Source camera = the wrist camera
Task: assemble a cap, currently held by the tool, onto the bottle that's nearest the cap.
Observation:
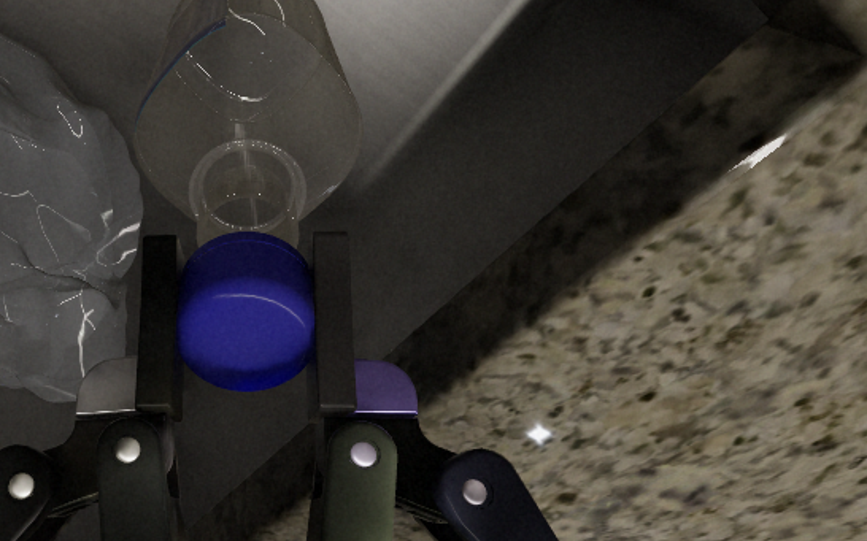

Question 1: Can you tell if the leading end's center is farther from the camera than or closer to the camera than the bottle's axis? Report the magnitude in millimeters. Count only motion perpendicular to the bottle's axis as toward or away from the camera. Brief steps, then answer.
Leading end at (246, 289), bottle at (247, 237)
Gap along the axis ≈ 18.3 mm
Pushed straight on, it lands at (246, 244)
Its miss has a component of 7.3 px farther from the camera
Scale that way ≈ 3.42 px/mm
Offset = 7.3 / 3.42 = 2.1 mm
Answer: farther, 2.1 mm

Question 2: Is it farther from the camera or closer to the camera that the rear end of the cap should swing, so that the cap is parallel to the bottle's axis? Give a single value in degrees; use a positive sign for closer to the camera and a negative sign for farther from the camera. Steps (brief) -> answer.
Leading end at (246, 289)
10 mm back along its center line: (246, 316)
If it were straight, that would be at (246, 318)
The difference has a component of 2.4 px closer to the camera
At about 3.59 px/mm, that's 2.4 / 3.59 = 0.7 mm
Its rear end leans asin(0.7 / 10) = 4° that way, so its leading end points farther from the camera
Answer: -4

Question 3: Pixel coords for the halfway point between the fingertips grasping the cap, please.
(246, 248)

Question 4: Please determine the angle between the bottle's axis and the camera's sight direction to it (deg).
33°

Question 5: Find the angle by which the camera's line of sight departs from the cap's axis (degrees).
34°

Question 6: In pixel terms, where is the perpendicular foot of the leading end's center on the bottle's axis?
(247, 282)
